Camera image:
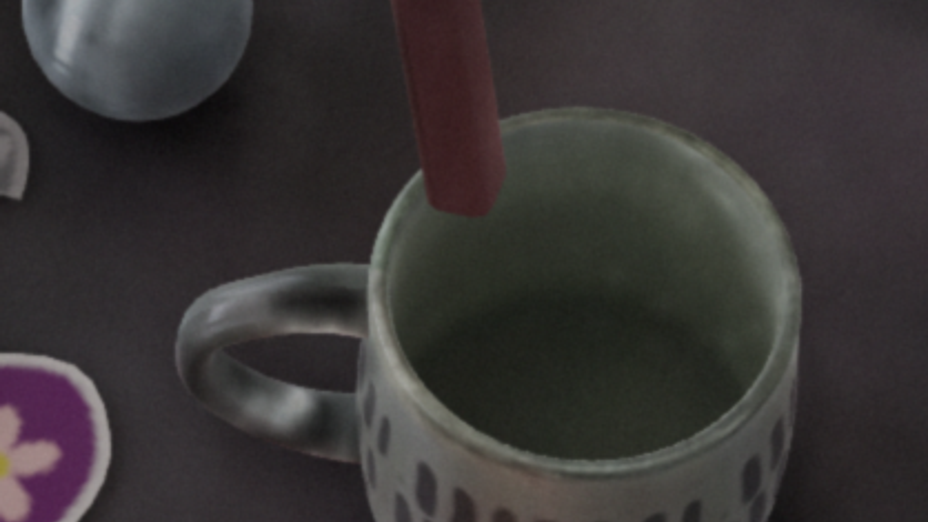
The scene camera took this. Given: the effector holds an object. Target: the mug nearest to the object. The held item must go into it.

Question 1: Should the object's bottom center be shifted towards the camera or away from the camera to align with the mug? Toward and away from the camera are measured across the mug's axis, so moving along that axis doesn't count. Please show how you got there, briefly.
Bottom at (466, 183), mug at (586, 285)
Gap along the axis ≈ 28.5 mm
Pushed straight in, it lands at (463, 253)
Its miss has a component of 23.7 px away from the camera
Scale that way ≈ 3.87 px/mm
Offset = 23.7 / 3.87 = 6.1 mm
Final answer: towards
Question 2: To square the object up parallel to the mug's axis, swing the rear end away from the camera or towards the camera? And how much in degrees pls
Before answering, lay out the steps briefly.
If it were straight, the object would be seen about 33° from end-on
It's seen about 36° from end-on
Its rear end leans 36 - 33 = 3° away from the camera, so its bottom points towards the camera
Final answer: 3° towards
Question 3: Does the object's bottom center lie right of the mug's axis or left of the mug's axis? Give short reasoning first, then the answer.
Bottom at (466, 183), mug at (586, 285)
Gap along the axis ≈ 28.5 mm
Pushed straight in, it lands at (463, 253)
Its miss has a component of 124.6 px left
Scale that way ≈ 4.54 px/mm
Offset = 124.6 / 4.54 = 27.4 mm
Final answer: left
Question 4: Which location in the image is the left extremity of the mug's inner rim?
(386, 271)
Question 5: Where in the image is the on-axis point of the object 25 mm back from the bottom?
(455, 114)
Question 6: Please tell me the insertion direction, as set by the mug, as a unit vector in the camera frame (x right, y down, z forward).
[-0.08, 0.54, 0.84]
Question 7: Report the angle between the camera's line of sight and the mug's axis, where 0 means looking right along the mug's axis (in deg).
31
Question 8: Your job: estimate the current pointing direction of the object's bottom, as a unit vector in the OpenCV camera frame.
[0.05, 0.58, 0.81]
